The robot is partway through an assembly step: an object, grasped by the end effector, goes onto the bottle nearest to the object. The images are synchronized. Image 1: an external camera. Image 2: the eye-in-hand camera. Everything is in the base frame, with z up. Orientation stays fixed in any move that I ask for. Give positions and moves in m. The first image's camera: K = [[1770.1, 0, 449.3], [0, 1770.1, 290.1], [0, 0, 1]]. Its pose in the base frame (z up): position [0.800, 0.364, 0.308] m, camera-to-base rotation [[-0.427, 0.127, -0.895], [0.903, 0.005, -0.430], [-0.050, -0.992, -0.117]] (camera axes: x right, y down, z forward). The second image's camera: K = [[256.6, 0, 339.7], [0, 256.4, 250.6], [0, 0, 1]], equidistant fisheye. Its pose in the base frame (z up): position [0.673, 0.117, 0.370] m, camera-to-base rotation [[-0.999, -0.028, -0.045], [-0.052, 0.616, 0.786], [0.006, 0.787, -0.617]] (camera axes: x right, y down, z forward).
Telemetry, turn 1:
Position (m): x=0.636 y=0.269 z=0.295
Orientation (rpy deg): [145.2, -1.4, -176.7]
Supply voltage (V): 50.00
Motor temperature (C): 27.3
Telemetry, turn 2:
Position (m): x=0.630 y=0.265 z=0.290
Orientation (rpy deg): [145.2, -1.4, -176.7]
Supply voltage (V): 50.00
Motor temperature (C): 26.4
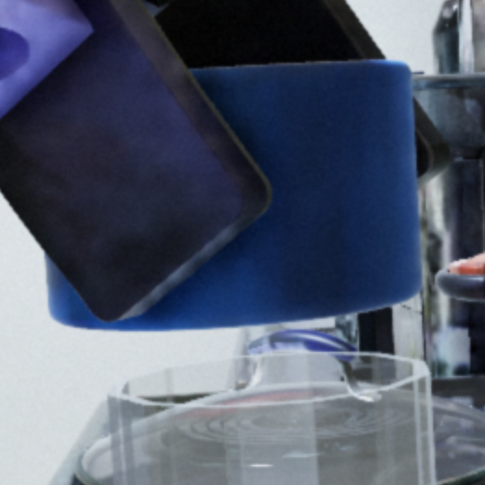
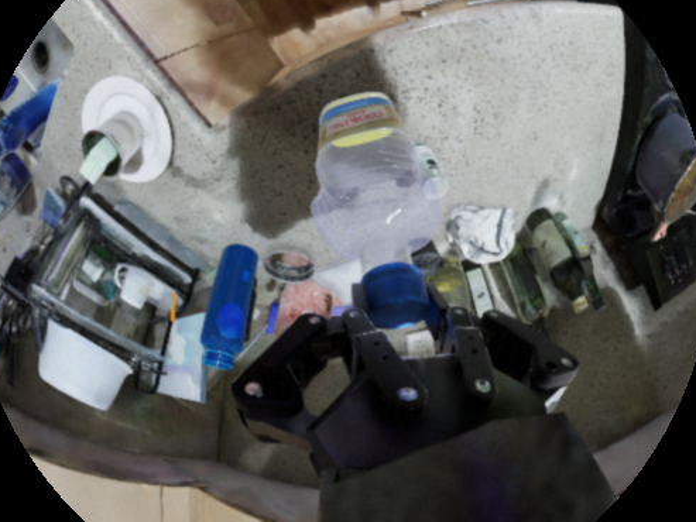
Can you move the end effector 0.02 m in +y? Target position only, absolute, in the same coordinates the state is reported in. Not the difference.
x=0.630 y=0.285 z=0.290
